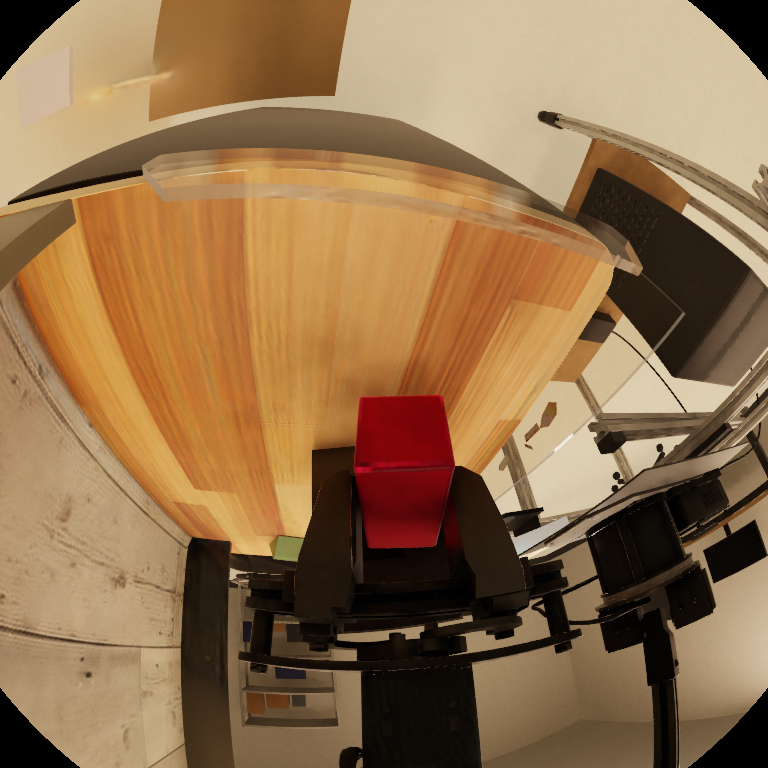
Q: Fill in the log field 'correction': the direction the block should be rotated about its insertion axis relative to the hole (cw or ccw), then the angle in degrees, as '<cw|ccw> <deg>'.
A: ccw 6
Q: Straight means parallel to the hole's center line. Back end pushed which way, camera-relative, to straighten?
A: Toward the camera.
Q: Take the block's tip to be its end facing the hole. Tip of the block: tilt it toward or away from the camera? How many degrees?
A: Away, 8°
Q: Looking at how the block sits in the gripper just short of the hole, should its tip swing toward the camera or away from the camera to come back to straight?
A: Its tip should swing 8° away from the camera.
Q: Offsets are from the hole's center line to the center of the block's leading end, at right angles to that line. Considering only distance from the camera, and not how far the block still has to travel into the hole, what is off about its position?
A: It is too far from the camera
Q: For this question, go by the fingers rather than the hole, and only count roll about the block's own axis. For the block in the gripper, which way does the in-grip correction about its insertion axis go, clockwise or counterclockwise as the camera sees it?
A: counterclockwise
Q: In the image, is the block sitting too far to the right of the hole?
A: Yes
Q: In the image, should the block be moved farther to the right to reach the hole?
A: No
